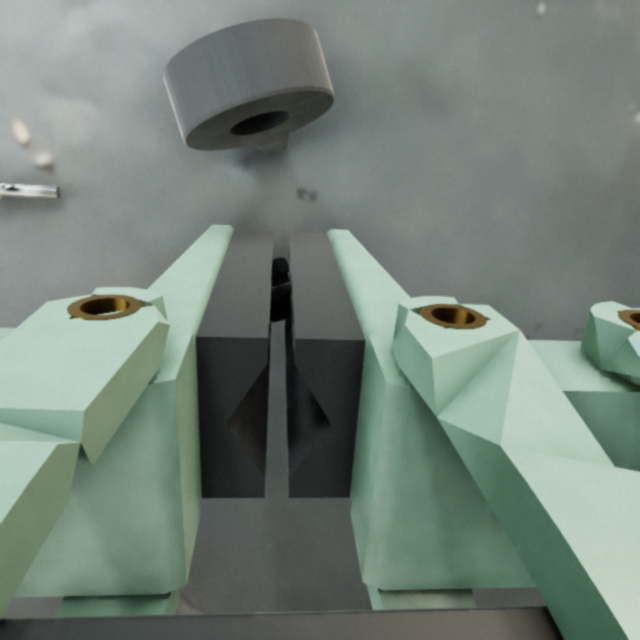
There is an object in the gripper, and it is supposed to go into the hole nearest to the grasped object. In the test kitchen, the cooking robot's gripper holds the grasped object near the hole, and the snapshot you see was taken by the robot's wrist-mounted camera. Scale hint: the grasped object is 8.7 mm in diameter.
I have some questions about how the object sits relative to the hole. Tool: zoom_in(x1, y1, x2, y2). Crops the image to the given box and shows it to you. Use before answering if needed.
zoom_in(100, 70, 400, 370)
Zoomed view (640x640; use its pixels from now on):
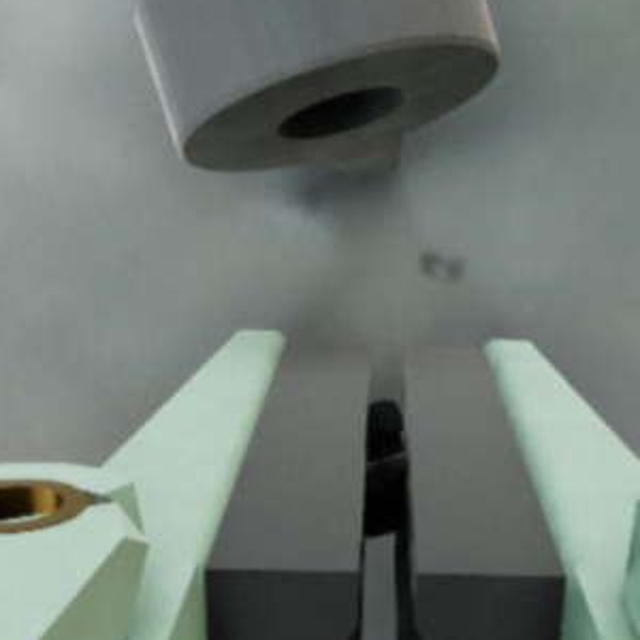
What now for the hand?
Shift the object 5 mm right and 2 mm to the far side. Then guide it straight in.
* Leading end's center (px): (367, 404)
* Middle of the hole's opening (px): (342, 114)
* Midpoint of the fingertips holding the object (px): (382, 463)
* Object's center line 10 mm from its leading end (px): (401, 510)
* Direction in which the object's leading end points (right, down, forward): [-0.30, -0.95, -0.09]
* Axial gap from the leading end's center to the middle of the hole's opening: 25 mm
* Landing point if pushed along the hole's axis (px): (282, 125)
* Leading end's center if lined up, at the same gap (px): (424, 388)
